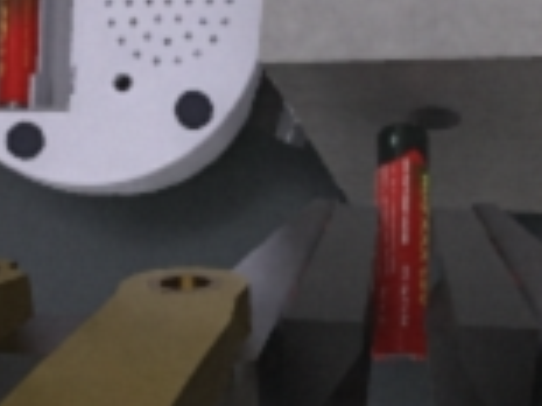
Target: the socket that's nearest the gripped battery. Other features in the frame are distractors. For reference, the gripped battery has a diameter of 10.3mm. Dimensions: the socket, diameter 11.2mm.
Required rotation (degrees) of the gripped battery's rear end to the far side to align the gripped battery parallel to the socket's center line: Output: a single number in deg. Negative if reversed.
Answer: 5

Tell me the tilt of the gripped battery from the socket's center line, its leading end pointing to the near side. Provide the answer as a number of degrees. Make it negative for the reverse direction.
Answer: -5

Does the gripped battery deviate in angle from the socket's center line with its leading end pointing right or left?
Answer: Left

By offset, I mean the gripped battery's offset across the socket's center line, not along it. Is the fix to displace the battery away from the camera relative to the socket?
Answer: Yes

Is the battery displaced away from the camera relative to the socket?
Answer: No

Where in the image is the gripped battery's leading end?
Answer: x=402, y=130

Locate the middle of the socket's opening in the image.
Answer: x=433, y=118

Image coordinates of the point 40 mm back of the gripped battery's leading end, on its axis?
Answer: x=399, y=335

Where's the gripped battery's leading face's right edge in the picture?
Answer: x=429, y=130

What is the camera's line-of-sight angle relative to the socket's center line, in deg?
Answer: 67°

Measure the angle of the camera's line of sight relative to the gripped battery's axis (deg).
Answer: 63°

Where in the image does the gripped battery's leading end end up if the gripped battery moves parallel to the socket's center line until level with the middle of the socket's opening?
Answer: x=404, y=100

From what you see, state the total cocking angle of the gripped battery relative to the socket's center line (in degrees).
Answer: 6°
